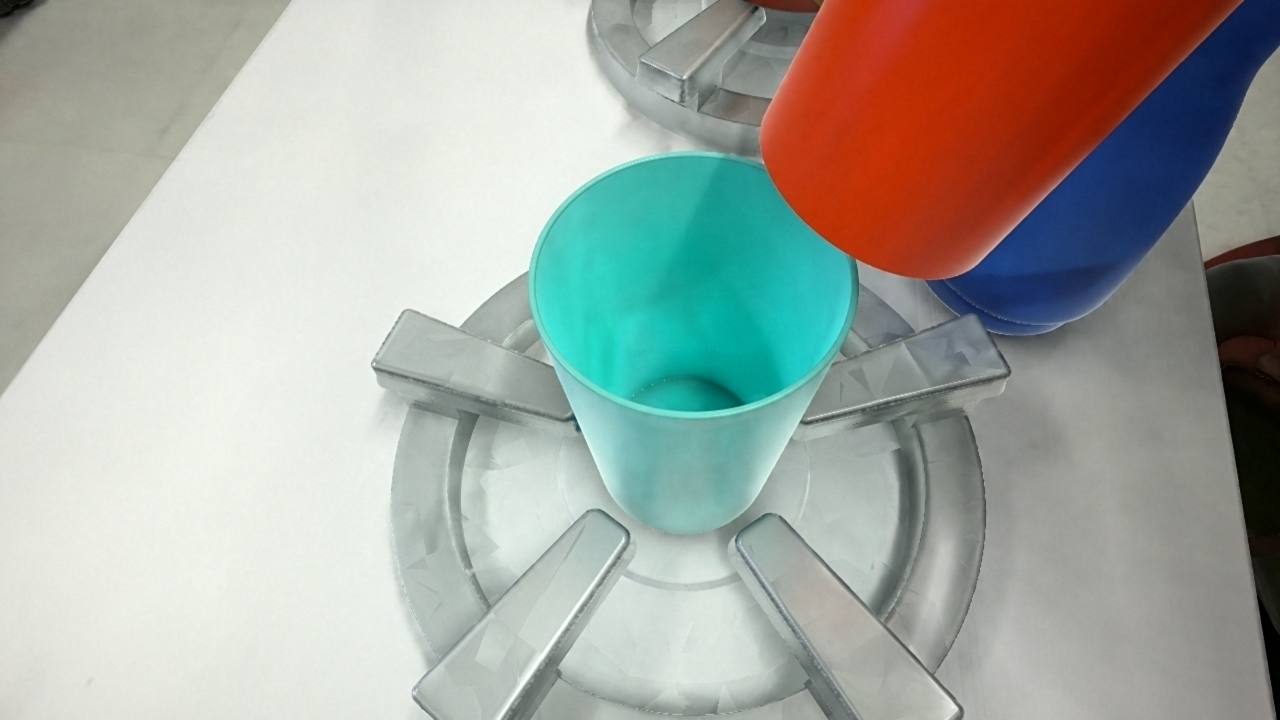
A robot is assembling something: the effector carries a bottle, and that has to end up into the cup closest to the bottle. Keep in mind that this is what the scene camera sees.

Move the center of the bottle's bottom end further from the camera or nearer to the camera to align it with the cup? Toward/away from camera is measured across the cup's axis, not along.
nearer

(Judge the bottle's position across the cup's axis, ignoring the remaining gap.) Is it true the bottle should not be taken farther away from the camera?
Yes

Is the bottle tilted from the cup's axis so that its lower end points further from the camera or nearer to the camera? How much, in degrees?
8° nearer

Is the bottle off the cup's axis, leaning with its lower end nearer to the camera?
yes

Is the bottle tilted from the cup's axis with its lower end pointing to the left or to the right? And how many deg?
17° left

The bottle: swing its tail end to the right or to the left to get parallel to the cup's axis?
left
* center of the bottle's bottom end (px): [876, 178]
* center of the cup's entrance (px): [691, 269]
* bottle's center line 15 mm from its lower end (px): [945, 86]
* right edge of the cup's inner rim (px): [851, 297]
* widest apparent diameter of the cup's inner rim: 317 px
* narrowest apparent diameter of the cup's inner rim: 255 px
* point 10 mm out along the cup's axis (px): [693, 224]
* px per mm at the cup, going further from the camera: 5.6
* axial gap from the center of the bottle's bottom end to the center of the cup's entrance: 11.8 mm
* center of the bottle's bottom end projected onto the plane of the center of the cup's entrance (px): [857, 234]
